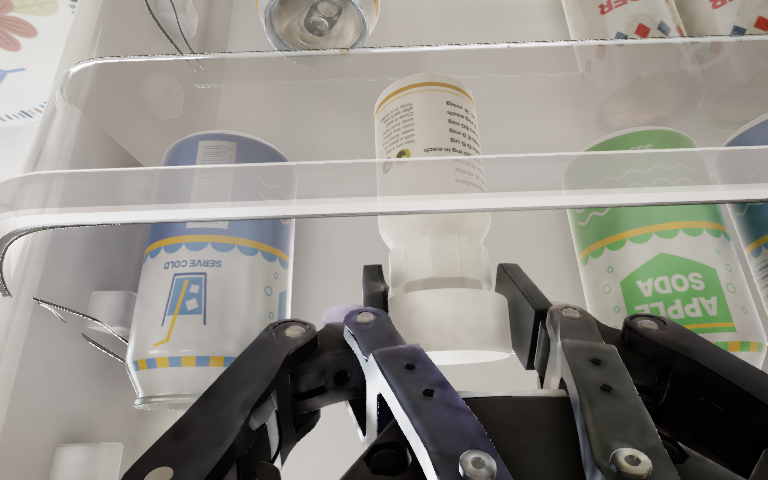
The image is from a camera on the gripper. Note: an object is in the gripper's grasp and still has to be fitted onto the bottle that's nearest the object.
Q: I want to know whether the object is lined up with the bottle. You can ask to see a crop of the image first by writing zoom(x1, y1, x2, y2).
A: zoom(310, 190, 540, 420)
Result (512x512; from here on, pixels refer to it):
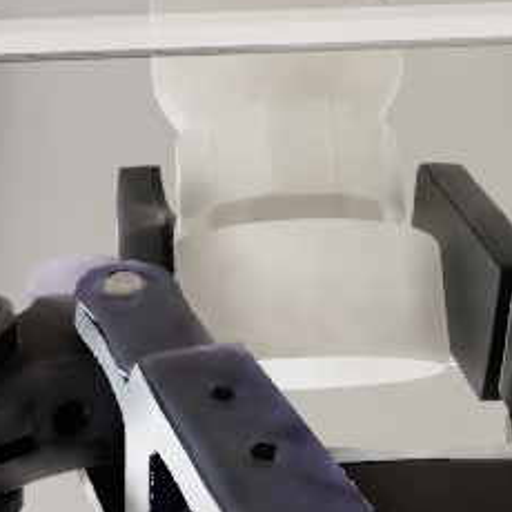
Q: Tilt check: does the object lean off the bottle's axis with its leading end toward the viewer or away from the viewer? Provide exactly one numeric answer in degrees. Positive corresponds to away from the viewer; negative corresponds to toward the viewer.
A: -1.9
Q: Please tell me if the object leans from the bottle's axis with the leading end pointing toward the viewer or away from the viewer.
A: Toward
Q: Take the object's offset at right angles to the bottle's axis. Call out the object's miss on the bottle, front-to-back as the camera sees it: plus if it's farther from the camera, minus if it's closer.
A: -9.3 mm
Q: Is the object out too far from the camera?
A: No
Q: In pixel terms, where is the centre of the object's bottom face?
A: (294, 254)
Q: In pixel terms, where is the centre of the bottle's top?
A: (289, 227)
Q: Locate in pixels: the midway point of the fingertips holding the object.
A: (282, 217)
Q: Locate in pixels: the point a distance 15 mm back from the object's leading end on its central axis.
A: (300, 351)
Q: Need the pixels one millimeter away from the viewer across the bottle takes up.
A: 1.6
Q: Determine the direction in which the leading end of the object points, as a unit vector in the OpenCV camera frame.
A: [-0.02, -0.93, 0.36]
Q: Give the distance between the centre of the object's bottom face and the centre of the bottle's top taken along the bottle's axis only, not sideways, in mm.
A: 7.0 mm
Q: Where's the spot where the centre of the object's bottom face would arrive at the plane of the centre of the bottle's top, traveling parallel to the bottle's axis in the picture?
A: (290, 211)
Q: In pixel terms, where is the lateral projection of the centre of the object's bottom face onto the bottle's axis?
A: (293, 268)
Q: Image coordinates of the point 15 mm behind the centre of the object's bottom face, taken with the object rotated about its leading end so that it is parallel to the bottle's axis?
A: (301, 350)
